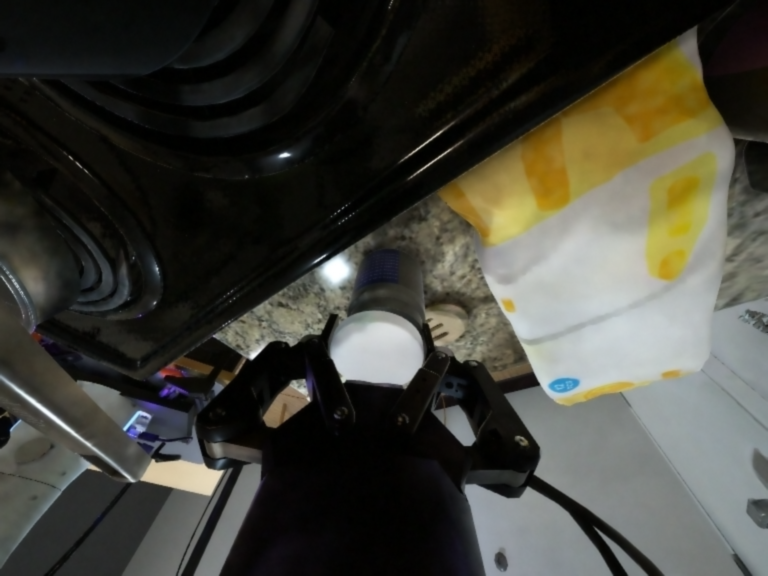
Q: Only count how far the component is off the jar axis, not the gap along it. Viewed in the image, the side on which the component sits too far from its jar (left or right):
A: Left
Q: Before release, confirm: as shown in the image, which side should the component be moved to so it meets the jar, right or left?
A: Right
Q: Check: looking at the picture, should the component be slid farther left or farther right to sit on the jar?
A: Farther right
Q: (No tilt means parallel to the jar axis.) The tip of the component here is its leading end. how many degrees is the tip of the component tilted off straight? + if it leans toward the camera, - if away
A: -7°
